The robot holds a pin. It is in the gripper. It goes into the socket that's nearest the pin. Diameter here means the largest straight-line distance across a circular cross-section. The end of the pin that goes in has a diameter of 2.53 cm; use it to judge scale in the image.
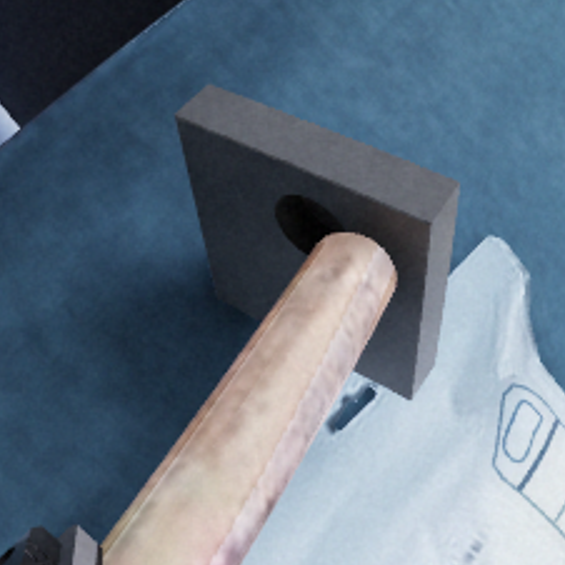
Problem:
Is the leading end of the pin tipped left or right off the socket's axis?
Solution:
Left

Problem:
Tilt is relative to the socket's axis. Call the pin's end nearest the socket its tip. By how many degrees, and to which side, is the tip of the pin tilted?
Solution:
4° to the left

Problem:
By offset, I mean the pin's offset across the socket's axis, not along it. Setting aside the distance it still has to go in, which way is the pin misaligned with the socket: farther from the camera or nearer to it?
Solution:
Nearer

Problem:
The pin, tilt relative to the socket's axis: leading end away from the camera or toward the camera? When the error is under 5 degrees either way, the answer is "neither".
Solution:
Away

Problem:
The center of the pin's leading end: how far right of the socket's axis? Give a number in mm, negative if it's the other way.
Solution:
16.5

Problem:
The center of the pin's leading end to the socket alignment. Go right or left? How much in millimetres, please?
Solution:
Left, 16.5 mm

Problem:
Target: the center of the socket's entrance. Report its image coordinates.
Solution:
(311, 230)

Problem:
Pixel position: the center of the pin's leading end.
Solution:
(356, 266)

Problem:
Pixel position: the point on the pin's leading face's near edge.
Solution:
(377, 240)

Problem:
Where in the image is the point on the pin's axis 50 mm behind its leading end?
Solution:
(282, 386)

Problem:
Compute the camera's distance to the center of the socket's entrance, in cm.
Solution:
23.5 cm

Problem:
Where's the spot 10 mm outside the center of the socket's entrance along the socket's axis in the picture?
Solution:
(292, 252)

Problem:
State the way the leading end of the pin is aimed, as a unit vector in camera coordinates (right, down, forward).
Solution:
[0.46, -0.53, 0.71]

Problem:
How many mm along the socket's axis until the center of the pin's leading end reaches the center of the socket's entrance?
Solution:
6.4 mm

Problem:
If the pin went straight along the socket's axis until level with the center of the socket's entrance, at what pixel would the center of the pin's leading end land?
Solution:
(367, 251)
